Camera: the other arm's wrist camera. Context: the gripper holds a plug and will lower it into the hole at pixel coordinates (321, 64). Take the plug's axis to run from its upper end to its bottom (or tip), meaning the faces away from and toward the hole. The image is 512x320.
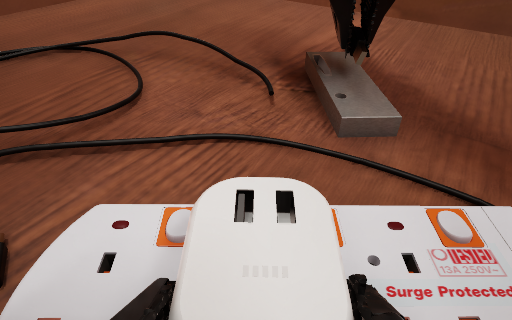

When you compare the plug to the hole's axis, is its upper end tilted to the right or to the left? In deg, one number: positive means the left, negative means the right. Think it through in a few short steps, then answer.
Bottom at (351, 49)
10 mm back along its center line: (356, 38)
If it were straight, that would be at (353, 36)
The difference has a component of 3.0 px to the right
At about 1.28 px/mm, that's 3.0 / 1.28 = 2.3 mm
Its upper end leans asin(2.3 / 10) = 13° that way, so its bottom points to the left
Final answer: -13

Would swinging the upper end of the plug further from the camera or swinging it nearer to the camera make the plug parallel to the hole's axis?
Further

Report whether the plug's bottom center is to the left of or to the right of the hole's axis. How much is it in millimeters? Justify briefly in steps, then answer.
Bottom at (351, 49), hole at (321, 64)
Gap along the axis ≈ 17.7 mm
Pushed straight in, it lands at (347, 69)
Its miss has a component of 26.4 px to the right
Scale that way ≈ 1.18 px/mm
Offset = 26.4 / 1.18 = 22.4 mm
Final answer: Right, 22.4 mm
